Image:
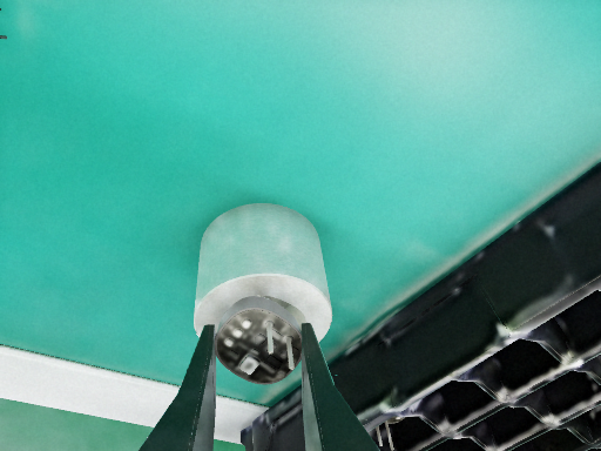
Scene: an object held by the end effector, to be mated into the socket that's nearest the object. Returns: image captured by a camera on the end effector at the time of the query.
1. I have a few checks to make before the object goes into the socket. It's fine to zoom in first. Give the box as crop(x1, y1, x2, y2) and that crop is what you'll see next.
crop(130, 231, 350, 451)
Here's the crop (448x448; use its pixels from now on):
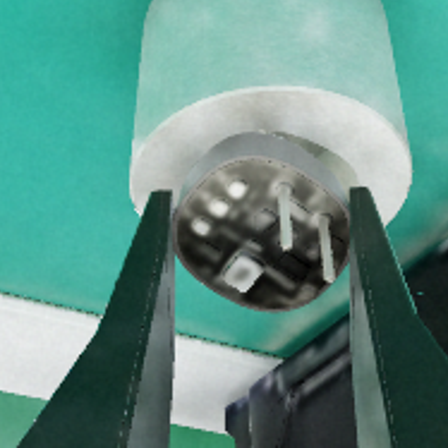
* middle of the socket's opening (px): (272, 187)
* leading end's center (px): (263, 202)
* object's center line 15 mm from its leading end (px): (264, 253)
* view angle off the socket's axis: 51°
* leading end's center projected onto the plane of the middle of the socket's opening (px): (262, 177)
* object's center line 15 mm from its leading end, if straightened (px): (266, 282)
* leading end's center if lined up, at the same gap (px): (273, 211)

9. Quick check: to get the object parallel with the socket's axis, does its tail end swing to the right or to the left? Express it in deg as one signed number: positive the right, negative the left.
0

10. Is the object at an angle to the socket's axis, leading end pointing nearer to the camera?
no

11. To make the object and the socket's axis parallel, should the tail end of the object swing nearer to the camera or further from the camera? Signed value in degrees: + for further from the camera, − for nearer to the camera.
23

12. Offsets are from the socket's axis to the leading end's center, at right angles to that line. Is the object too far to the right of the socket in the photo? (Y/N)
N

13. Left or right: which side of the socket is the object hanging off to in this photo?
left

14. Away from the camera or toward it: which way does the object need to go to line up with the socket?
away

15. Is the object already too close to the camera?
Yes

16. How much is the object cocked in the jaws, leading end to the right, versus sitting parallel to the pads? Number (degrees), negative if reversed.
-1
